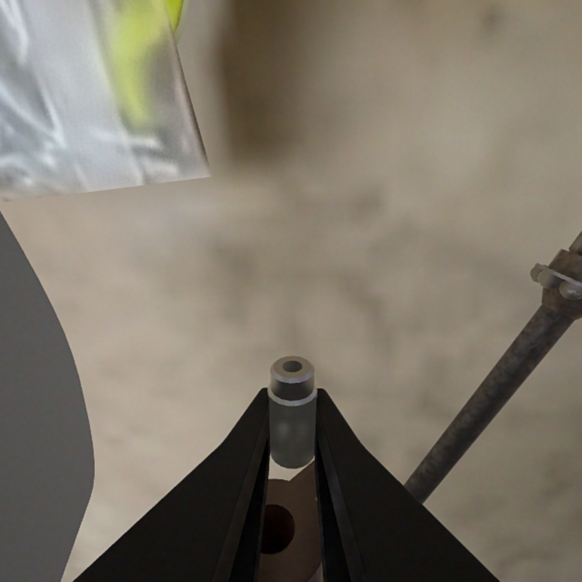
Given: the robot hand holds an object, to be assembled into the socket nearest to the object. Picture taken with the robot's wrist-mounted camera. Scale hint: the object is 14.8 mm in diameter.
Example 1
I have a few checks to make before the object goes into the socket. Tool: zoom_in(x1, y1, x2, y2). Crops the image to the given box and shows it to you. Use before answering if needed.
zoom_in(120, 232, 470, 582)
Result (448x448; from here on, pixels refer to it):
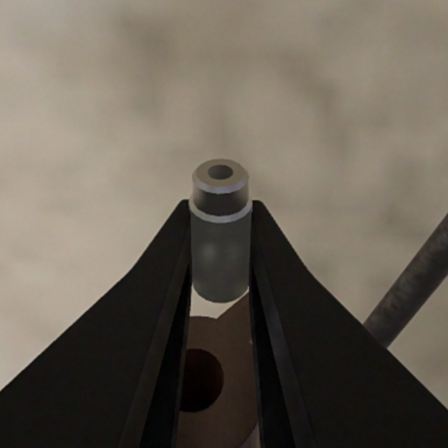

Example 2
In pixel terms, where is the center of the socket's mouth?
x=192, y=378

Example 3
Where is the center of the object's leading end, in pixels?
x=220, y=283

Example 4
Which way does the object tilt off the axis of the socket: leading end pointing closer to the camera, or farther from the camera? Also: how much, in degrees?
farther, 2.2 deg

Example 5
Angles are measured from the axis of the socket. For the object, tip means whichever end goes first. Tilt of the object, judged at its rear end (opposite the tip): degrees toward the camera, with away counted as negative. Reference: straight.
2.2°

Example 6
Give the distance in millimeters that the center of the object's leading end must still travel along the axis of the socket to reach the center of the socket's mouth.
28.8 mm

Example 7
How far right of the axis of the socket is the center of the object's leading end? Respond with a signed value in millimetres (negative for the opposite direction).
8.1

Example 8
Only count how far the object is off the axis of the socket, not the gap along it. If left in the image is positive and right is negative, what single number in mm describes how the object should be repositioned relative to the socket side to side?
+8.1 mm

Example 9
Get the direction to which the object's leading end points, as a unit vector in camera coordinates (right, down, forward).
[0.00, 0.93, 0.36]

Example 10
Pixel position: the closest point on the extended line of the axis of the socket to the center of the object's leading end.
x=189, y=296

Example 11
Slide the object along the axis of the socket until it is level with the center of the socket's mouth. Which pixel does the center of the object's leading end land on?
x=221, y=363

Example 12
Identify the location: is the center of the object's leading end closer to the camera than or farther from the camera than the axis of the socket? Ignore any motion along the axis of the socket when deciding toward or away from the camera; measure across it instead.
farther

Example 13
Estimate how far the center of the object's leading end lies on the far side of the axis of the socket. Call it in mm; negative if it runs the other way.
3.5

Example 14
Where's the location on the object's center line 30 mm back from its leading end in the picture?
x=220, y=186
